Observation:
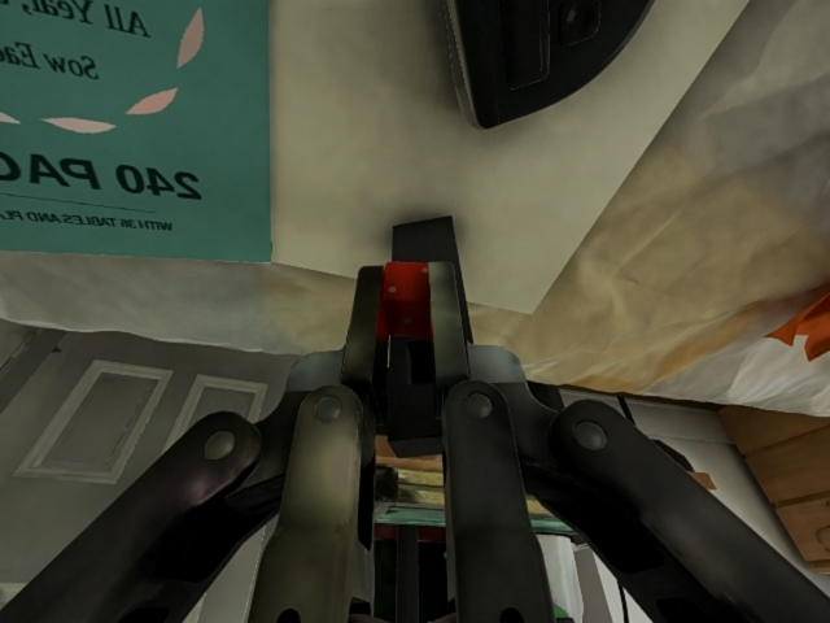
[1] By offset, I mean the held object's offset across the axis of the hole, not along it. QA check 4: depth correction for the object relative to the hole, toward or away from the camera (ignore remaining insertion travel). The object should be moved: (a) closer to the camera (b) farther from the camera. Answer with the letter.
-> a

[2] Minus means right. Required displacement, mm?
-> -2.4 mm

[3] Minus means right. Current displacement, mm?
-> 2.4 mm

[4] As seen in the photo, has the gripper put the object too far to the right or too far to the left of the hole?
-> It has put it too far to the left.

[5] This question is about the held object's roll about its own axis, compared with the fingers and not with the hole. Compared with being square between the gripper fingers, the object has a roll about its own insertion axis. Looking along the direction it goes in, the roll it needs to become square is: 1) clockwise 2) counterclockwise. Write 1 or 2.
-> 2

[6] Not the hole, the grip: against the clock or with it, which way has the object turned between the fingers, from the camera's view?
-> with

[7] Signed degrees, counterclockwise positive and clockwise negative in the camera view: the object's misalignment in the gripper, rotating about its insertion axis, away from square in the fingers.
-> -7°

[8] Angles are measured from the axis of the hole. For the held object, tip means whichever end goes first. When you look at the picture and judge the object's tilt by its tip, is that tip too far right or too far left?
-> The tip is too far left.

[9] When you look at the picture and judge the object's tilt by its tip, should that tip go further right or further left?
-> The tip should go further right.

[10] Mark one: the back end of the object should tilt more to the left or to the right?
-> left

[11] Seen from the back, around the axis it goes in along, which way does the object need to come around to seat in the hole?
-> Counterclockwise

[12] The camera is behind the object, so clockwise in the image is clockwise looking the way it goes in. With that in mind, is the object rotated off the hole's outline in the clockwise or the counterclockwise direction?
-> It's rotated off in the clockwise direction.

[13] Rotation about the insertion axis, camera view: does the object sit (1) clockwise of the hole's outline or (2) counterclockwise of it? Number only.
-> 1
